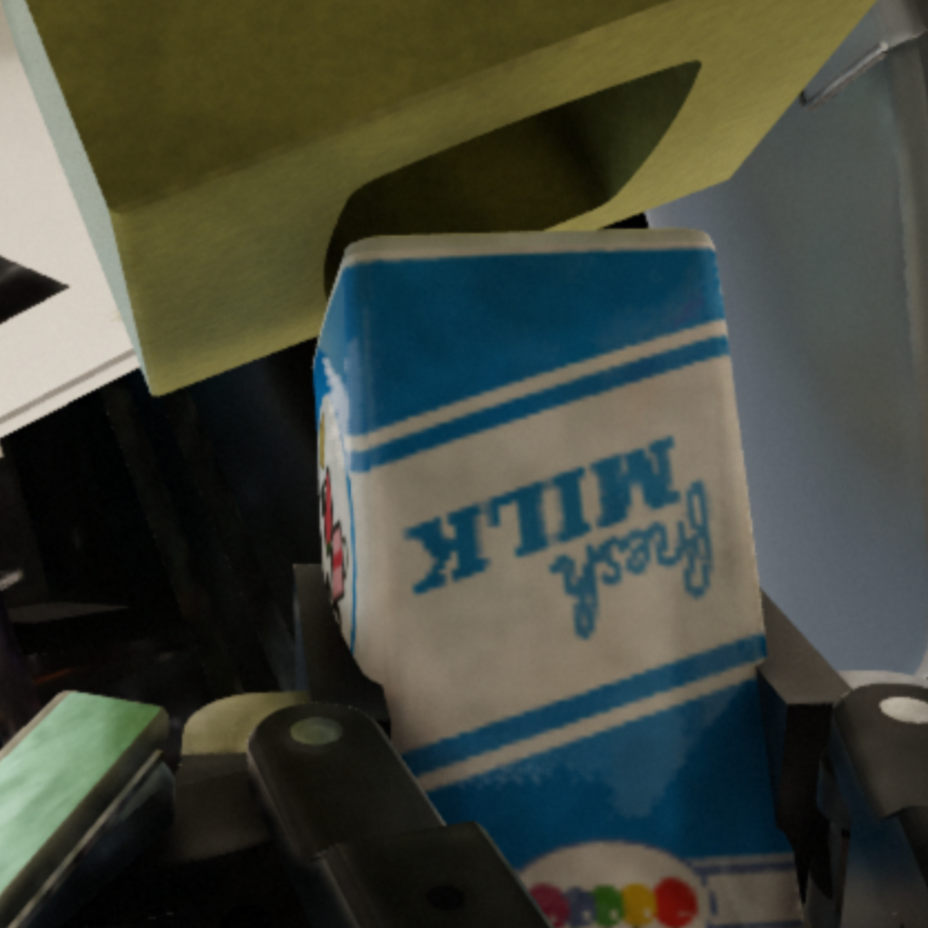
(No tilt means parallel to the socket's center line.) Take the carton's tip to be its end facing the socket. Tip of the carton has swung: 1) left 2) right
2

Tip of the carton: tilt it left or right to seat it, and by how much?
Left by 17°

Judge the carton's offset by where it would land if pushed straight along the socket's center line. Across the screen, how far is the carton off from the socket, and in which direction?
5.0 mm to the left

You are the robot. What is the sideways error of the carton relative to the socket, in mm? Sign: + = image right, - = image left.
-5.0 mm

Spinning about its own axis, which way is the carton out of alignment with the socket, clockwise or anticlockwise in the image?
It's out clockwise.

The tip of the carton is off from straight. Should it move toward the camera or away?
toward

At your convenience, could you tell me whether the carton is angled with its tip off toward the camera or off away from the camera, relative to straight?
Away

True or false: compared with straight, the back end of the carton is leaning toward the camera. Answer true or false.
true

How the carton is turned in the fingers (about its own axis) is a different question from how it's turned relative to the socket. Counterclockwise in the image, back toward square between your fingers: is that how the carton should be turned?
Yes

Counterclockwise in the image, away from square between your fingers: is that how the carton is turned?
No
